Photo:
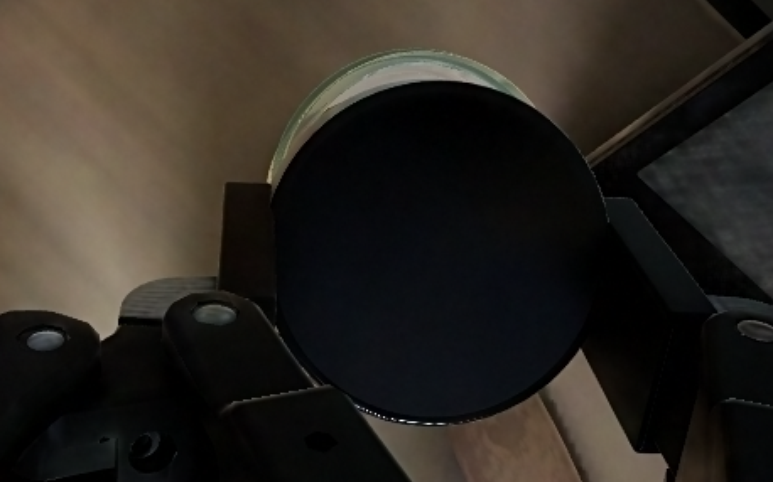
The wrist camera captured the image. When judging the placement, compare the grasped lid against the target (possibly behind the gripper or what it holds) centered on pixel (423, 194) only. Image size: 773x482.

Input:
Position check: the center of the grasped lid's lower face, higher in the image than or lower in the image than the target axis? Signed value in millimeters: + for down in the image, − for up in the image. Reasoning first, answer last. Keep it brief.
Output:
Leading end at [424, 245], target at [423, 194]
Gap along the axis ≈ 6.5 mm
Pushed straight on, it lands at [417, 243]
Its miss has a component of 49.5 px down in the image
Scale that way ≈ 6.26 px/mm
Offset = 49.5 / 6.26 = 7.9 mm
Answer: 7.9
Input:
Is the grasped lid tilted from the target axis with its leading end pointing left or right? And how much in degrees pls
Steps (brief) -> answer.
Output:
Leading end at [424, 245]
10 mm back along its center line: [435, 255]
If it were straight, that would be at [435, 249]
The difference has a component of 0.1 px left
At about 6.88 px/mm, that's 0.1 / 6.88 = 0.0 mm
Its tail end leans asin(0.0 / 10) = 0° that way
Answer: 0°
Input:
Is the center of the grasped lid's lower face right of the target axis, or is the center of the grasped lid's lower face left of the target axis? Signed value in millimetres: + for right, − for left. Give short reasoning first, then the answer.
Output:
Leading end at [424, 245], target at [423, 194]
Gap along the axis ≈ 6.5 mm
Pushed straight on, it lands at [417, 243]
Its miss has a component of 5.7 px left
Scale that way ≈ 6.24 px/mm
Offset = 5.7 / 6.24 = 0.9 mm
Answer: -0.9
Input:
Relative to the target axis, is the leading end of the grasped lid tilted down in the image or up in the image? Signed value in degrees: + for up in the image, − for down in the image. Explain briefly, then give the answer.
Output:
Leading end at [424, 245]
10 mm back along its center line: [435, 255]
If it were straight, that would be at [435, 249]
The difference has a component of 6.4 px down in the image
At about 6.89 px/mm, that's 6.4 / 6.89 = 0.9 mm
Its tail end leans asin(0.9 / 10) = 5° that way, so its leading end points up in the image
Answer: 5
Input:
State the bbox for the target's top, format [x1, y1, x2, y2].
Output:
[281, 51, 564, 335]
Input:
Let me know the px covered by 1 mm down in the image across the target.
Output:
6.3
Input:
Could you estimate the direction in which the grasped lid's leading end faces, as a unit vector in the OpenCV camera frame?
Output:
[-0.03, -0.14, 0.99]
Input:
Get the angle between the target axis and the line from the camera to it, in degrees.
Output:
9°
